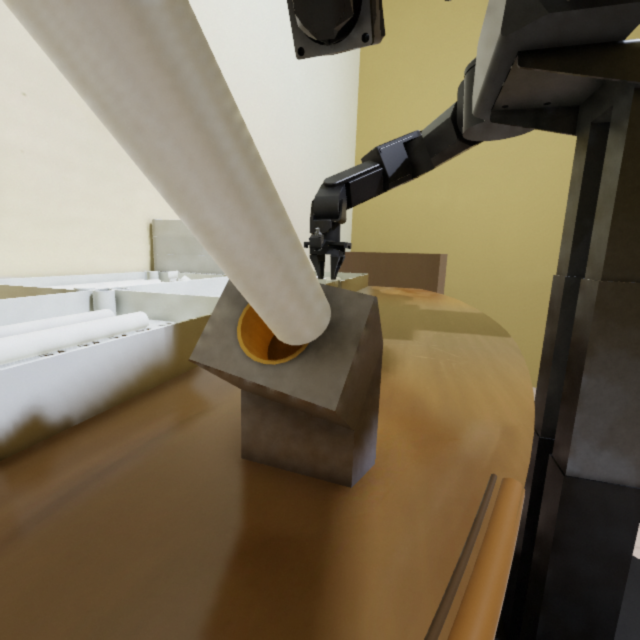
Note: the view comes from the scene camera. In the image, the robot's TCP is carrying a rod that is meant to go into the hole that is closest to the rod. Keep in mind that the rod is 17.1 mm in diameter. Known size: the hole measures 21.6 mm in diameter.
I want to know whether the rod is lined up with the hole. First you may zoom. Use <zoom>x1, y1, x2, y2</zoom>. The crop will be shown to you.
<zoom>170, 150, 440, 420</zoom>
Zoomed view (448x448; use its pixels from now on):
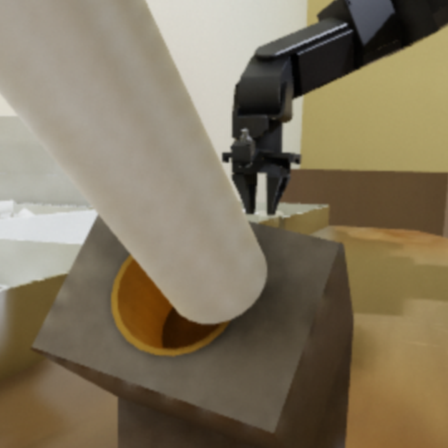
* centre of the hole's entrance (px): (175, 289)
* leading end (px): (216, 277)
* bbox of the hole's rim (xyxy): [117, 235, 236, 349]
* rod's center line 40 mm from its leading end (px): (103, 96)
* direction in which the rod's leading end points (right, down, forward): [0.26, 0.49, 0.83]
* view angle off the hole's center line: 29 deg
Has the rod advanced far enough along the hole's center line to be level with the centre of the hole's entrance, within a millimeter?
no
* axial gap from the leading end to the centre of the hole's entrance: 4.9 mm
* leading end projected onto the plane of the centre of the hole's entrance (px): (223, 288)
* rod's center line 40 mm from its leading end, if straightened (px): (121, 124)
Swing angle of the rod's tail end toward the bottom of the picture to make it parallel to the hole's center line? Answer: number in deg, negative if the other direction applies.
6
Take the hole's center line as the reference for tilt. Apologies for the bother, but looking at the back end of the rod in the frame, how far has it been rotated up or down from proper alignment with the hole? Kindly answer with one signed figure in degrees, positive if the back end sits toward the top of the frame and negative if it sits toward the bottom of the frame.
+6°
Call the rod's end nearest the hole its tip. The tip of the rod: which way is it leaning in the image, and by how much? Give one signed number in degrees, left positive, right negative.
-4°
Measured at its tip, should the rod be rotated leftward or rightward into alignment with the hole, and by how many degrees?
Leftward, 4°
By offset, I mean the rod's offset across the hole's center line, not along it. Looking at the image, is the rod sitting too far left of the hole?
No
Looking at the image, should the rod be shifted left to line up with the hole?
Yes
